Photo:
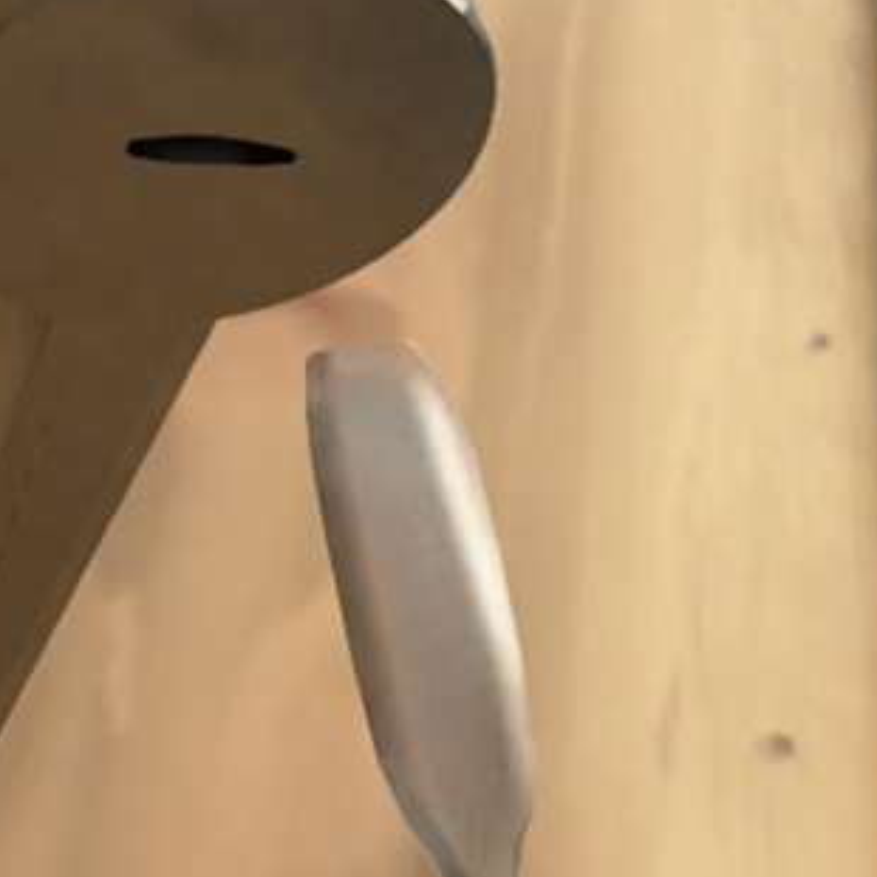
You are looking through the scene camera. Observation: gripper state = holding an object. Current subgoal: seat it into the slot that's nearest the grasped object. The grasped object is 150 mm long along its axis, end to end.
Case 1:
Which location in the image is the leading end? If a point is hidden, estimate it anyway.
(363, 344)
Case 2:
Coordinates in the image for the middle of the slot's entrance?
(214, 150)
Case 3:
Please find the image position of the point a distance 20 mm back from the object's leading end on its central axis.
(467, 733)
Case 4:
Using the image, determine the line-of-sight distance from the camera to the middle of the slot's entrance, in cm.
13.1 cm
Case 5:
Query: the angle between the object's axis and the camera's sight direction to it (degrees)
56°
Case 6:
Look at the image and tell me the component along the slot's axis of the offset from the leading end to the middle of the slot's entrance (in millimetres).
14.9 mm
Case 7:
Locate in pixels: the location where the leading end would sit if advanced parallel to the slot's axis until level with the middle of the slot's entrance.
(297, 103)
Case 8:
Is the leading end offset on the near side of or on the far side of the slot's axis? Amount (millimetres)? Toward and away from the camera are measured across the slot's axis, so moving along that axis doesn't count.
near side, 1.9 mm
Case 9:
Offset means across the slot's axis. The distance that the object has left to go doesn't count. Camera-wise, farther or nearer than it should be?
Nearer
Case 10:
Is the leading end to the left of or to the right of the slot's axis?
right
